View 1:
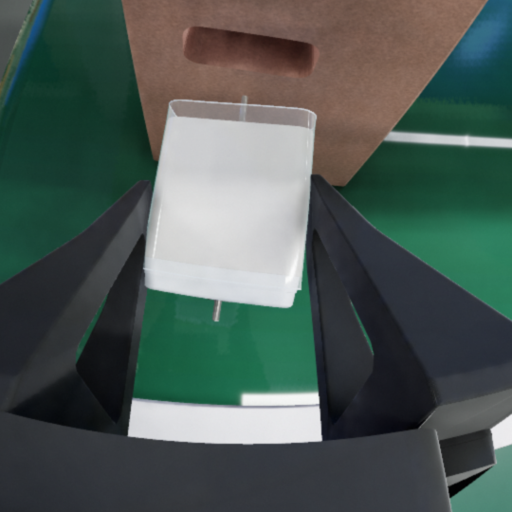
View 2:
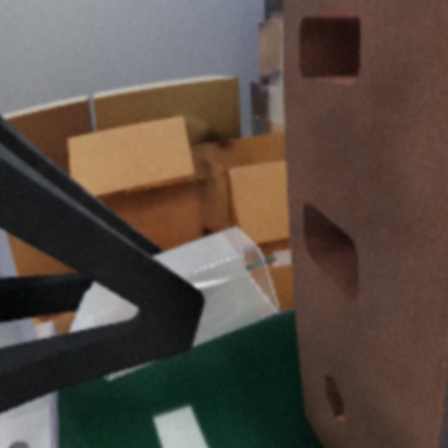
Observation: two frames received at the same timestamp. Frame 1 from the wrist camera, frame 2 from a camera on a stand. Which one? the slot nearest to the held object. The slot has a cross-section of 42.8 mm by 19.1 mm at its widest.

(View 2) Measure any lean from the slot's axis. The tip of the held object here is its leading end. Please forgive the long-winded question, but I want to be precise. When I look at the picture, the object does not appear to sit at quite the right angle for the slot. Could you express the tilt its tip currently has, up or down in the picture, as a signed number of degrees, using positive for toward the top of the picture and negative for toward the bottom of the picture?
+8°

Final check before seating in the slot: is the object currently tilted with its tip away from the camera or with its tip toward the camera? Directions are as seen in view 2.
It is tilted with its tip 3° toward the camera.

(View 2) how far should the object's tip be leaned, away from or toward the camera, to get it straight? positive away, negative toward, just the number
+3°

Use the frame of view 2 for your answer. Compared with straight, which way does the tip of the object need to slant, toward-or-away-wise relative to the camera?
Away from the camera
